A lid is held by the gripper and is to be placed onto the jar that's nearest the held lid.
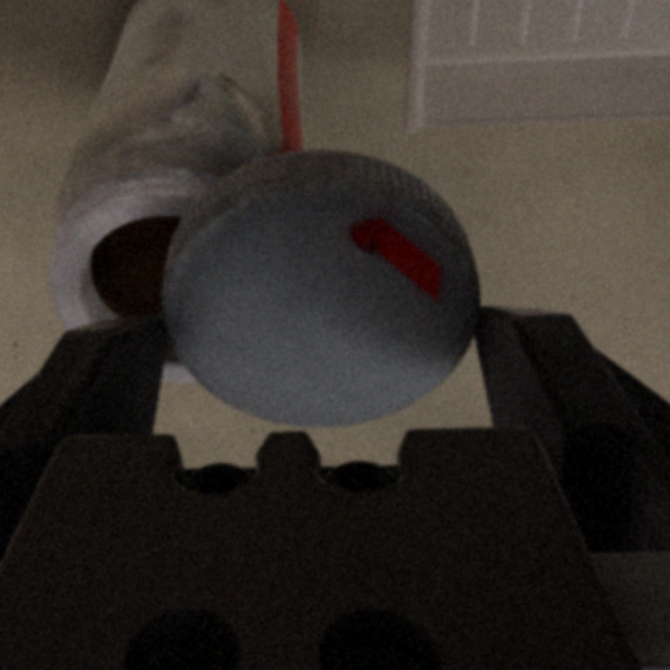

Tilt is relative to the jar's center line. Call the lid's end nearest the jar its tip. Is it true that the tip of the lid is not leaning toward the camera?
Yes
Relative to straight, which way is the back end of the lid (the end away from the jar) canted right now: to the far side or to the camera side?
Camera side
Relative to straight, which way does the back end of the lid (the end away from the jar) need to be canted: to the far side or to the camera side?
Far side
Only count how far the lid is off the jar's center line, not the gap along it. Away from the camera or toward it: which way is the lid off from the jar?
toward
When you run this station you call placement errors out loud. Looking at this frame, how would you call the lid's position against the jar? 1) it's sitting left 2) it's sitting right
2
